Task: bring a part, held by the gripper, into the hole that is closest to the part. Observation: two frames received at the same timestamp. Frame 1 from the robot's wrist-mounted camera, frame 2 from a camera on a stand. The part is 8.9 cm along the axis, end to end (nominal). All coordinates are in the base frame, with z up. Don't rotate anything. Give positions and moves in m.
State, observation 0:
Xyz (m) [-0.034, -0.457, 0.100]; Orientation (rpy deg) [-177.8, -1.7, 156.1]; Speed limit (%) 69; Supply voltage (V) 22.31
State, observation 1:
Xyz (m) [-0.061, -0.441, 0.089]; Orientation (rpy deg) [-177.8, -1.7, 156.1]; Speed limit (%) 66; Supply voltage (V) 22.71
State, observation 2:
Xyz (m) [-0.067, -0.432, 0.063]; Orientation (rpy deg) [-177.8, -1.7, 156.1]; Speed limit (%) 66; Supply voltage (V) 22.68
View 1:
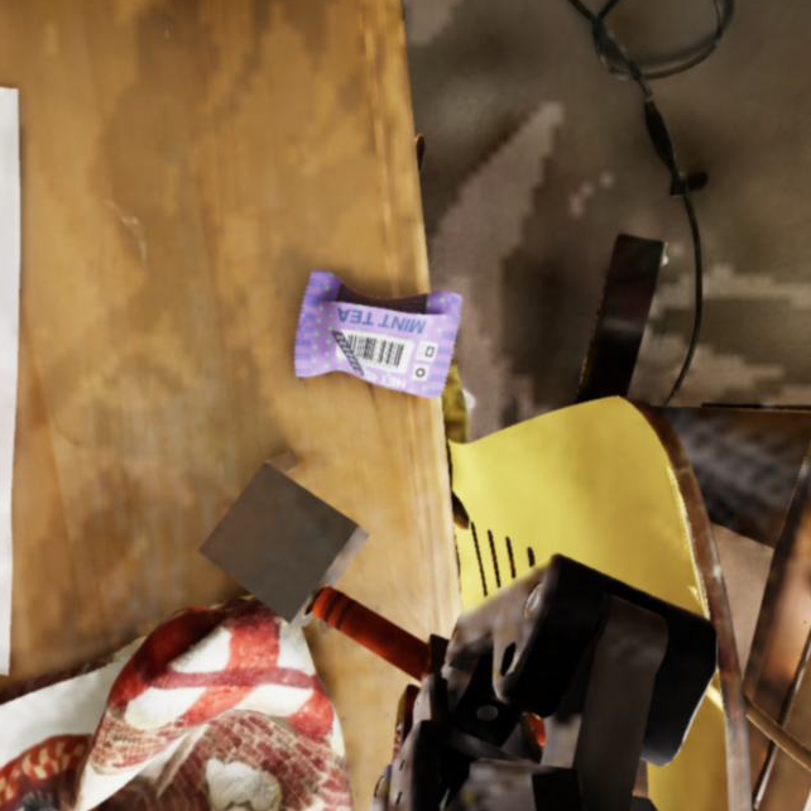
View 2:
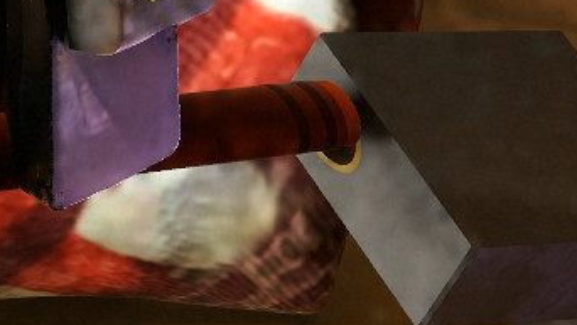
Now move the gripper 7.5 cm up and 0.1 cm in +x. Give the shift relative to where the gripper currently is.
[0.001, 0.000, 0.075]
